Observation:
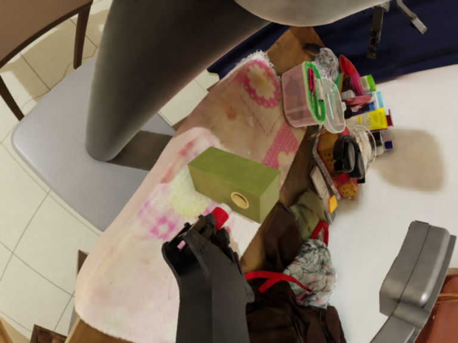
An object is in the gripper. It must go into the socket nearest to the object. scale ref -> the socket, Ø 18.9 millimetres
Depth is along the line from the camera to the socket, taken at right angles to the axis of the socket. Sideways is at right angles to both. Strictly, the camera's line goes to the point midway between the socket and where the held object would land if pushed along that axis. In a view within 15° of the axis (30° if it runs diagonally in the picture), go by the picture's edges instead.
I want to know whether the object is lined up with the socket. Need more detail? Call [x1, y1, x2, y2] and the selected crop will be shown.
[190, 150, 290, 250]
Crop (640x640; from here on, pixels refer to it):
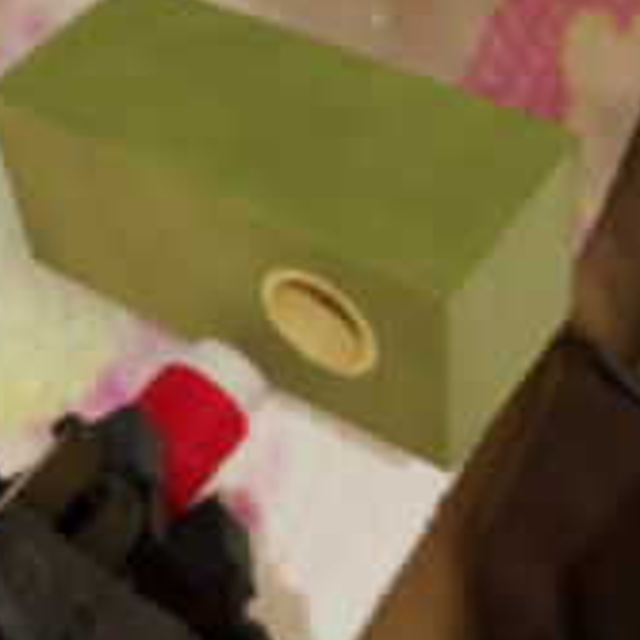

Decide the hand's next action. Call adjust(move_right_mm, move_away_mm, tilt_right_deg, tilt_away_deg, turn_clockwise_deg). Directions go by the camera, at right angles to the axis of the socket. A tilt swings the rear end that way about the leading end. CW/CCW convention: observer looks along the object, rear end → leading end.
adjust(5.2, -11.8, -2, -6, 0)
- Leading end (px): (234,368)
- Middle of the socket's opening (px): (318,323)
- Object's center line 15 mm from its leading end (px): (177,432)
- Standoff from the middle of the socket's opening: 10.5 mm
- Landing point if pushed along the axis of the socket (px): (271,328)
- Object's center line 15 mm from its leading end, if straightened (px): (178,427)
